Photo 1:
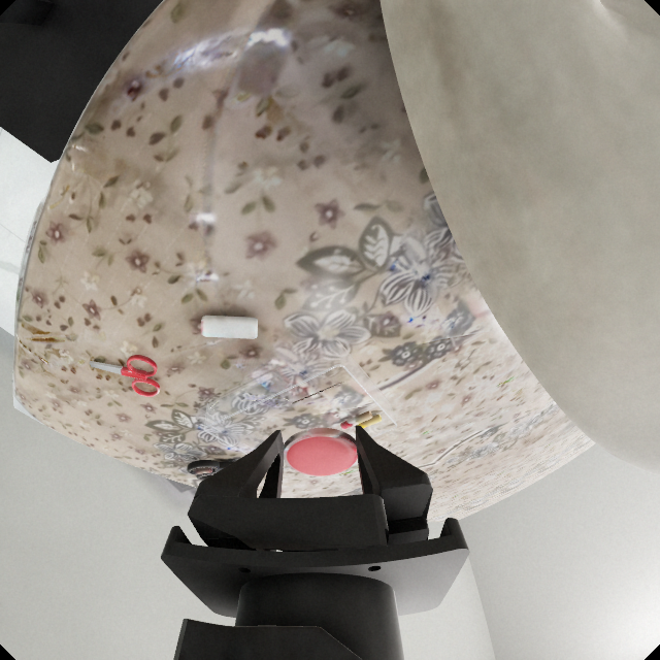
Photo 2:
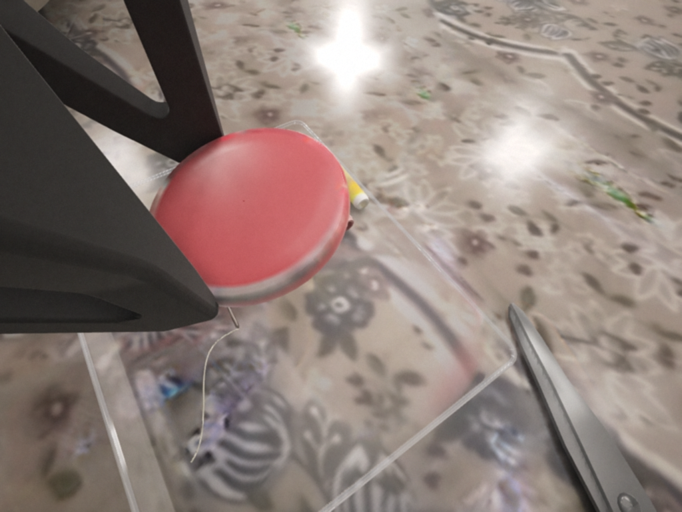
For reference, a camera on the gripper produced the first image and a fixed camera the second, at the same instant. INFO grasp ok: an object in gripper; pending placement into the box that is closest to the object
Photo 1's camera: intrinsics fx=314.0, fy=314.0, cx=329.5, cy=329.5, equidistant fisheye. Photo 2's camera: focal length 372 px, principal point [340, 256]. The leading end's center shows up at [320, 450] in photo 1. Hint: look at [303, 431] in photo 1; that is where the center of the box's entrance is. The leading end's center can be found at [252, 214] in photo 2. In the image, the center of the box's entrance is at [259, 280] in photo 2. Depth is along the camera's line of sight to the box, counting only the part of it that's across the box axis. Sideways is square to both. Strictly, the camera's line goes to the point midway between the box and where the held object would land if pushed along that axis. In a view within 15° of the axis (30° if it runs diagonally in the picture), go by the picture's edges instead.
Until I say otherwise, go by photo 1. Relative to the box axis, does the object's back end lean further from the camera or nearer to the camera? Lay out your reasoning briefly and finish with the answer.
Leading end at [320, 450]
10 mm back along its center line: [321, 463]
If it were straight, that would be at [322, 464]
The difference has a component of 1.0 px nearer to the camera
At about 0.65 px/mm, that's 1.0 / 0.65 = 1.5 mm
Its back end leans asin(1.5 / 10) = 9° that way, so its leading end points further from the camera
So: Nearer
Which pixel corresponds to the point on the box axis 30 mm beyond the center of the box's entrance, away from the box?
[307, 472]
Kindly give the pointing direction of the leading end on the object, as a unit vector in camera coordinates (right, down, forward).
[-0.05, -0.53, 0.84]
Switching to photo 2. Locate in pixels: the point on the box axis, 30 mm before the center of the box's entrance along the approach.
[233, 204]
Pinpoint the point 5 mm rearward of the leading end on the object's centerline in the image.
[244, 202]
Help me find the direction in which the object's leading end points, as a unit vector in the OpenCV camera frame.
[0.14, 0.46, 0.87]
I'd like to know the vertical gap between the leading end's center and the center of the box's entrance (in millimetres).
15.4
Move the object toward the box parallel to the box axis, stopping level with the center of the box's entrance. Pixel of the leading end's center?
[262, 250]
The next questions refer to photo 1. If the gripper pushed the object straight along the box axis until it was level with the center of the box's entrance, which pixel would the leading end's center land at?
[318, 429]
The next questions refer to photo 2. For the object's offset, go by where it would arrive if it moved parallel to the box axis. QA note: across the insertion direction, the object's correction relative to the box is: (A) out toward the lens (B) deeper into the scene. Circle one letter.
A
